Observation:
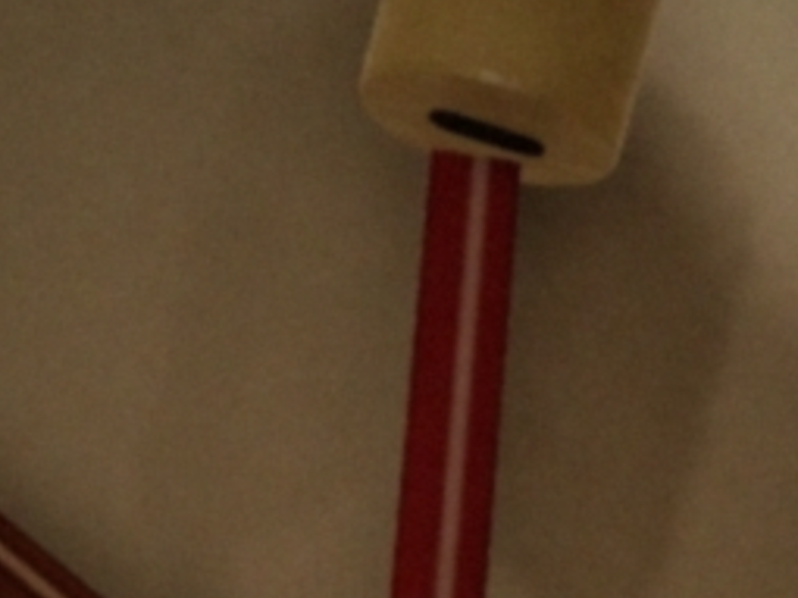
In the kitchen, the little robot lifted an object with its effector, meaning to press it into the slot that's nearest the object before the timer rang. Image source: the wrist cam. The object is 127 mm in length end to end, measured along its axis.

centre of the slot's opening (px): (487, 133)
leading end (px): (475, 160)
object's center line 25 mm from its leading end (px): (442, 538)
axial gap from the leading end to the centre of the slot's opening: 3 mm
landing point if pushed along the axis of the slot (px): (487, 114)

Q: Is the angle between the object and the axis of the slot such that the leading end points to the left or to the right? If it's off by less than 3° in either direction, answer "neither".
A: left

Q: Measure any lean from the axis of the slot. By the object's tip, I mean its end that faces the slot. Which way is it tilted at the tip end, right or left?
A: left

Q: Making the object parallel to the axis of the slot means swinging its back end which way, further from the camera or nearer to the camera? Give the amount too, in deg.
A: further, 8°

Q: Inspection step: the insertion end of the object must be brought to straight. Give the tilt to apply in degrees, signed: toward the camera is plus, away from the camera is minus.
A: 8°

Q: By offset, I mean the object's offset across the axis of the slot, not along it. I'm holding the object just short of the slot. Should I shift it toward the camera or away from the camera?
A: I should shift it away from the camera.

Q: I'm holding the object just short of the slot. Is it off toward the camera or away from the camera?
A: It's off toward the camera.
